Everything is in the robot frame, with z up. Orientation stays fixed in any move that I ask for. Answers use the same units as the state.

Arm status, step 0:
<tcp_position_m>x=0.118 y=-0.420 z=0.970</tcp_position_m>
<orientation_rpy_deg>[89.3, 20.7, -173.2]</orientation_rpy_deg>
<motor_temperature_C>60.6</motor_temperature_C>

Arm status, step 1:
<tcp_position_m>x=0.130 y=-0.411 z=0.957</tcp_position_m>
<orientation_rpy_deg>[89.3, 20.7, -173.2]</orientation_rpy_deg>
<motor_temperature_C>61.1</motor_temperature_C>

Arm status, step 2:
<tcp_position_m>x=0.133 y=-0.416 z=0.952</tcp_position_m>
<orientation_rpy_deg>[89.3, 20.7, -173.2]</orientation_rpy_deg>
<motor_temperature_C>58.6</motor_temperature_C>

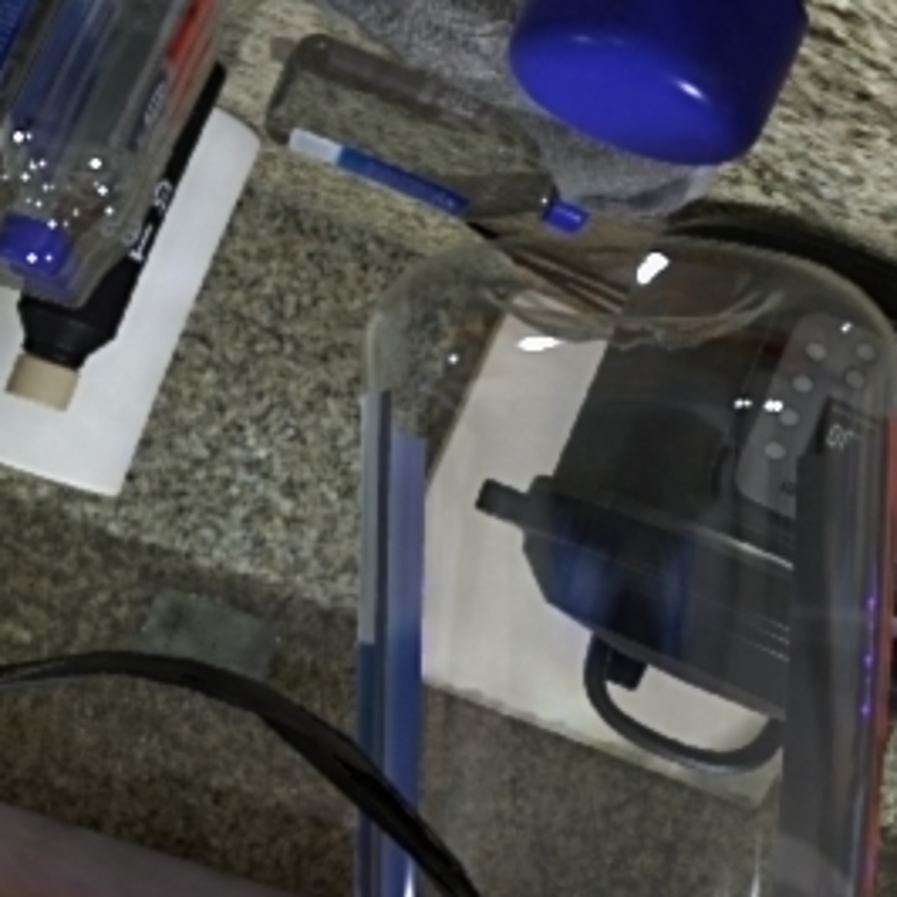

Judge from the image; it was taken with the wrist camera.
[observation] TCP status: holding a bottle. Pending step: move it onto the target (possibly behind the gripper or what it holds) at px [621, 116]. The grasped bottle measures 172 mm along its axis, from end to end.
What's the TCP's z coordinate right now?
0.952

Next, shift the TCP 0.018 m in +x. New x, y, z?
x=0.151 y=-0.416 z=0.952

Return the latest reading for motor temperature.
58.6 C
